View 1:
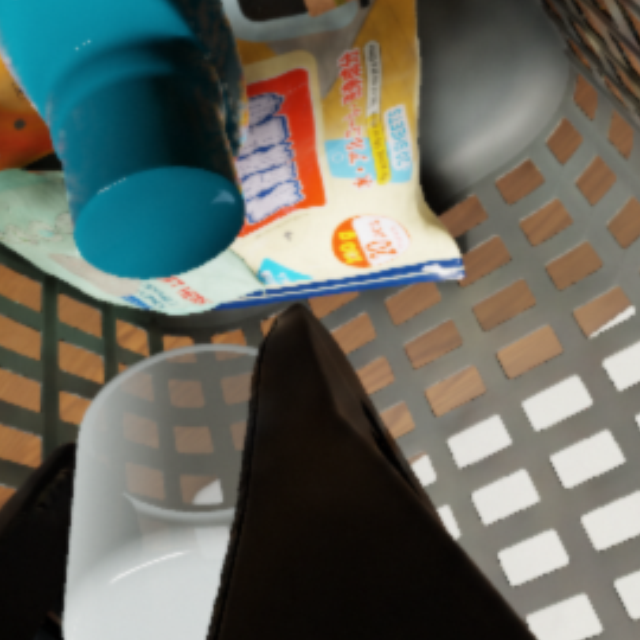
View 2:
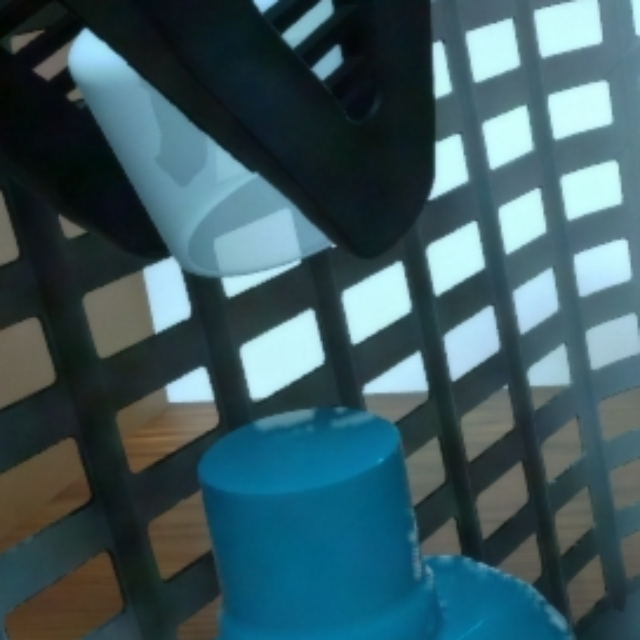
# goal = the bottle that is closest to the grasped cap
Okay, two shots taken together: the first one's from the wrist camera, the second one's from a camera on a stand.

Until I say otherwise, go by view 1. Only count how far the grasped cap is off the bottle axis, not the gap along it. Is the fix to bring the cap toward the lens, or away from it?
Toward the lens, 5.8 mm.
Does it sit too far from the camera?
Yes.
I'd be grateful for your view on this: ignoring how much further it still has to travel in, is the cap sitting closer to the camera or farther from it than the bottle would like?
farther
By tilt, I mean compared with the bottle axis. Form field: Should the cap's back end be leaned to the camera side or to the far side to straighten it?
The back end should be leaned 17° to the far side.
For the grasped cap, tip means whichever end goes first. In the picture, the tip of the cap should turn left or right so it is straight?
left
